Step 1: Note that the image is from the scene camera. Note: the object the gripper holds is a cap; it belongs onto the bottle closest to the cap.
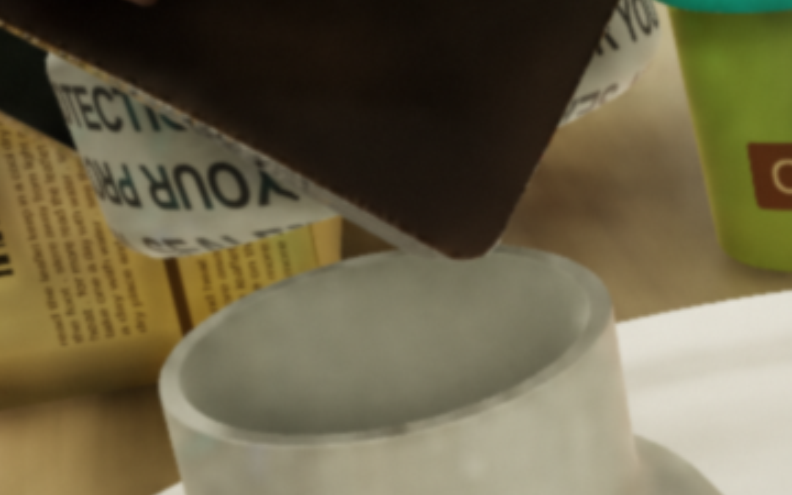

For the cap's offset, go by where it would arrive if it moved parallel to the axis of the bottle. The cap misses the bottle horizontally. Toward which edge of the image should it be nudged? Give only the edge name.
left
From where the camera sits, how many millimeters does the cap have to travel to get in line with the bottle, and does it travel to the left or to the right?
3 mm, to the left
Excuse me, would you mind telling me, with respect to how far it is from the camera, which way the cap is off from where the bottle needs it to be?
Too far from the camera
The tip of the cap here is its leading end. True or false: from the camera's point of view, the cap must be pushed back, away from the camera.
False
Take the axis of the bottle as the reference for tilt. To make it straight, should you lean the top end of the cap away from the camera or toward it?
toward
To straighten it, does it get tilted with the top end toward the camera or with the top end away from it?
Top toward
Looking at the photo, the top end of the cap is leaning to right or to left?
left
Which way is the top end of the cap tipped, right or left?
It's tipped left.
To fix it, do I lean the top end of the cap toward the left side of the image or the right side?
Right side
